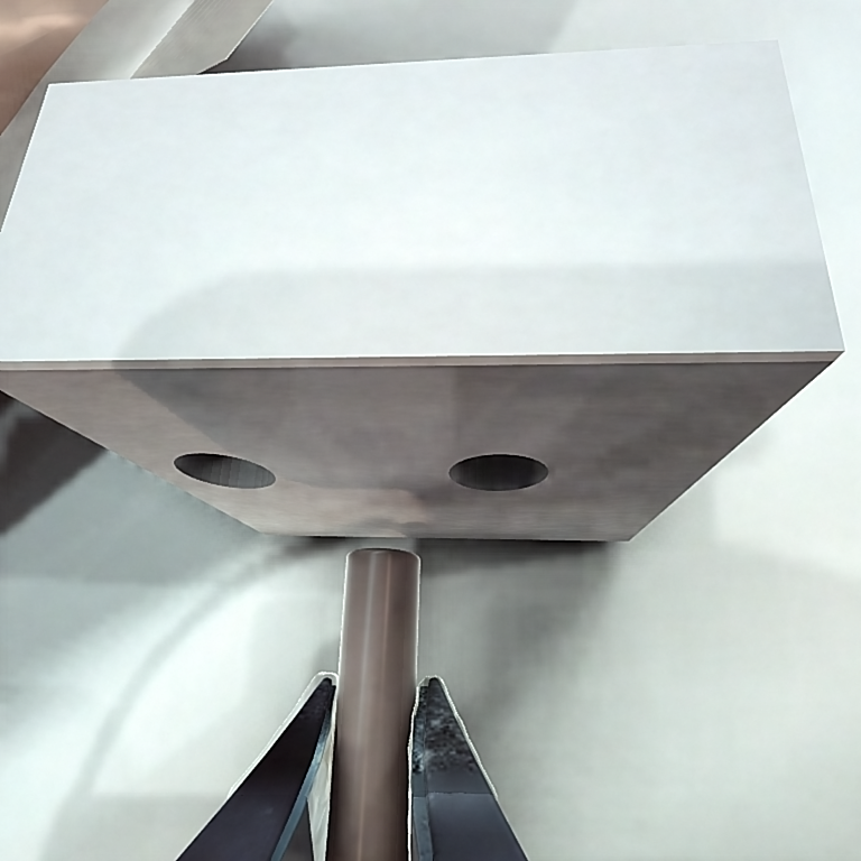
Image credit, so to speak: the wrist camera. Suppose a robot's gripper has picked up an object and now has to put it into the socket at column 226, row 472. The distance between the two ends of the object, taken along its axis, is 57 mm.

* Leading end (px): (383, 555)
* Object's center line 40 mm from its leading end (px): (370, 837)
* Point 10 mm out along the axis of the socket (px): (216, 540)
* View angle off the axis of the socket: 75.3°
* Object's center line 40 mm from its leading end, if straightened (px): (367, 837)
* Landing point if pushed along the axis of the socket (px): (387, 502)
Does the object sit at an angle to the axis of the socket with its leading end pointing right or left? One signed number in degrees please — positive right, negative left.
-0.6
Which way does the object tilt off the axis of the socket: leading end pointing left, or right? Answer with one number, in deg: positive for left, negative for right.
+0.6
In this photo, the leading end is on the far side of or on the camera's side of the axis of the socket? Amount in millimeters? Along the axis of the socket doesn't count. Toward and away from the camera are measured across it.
Far side, 10 mm
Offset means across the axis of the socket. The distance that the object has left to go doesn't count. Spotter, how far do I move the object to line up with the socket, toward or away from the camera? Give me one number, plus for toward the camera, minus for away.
+10 mm
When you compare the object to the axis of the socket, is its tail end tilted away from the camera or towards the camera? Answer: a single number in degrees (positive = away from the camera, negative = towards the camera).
-0.2
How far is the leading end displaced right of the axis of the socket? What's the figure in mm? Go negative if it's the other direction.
+25
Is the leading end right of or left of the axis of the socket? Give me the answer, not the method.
Right
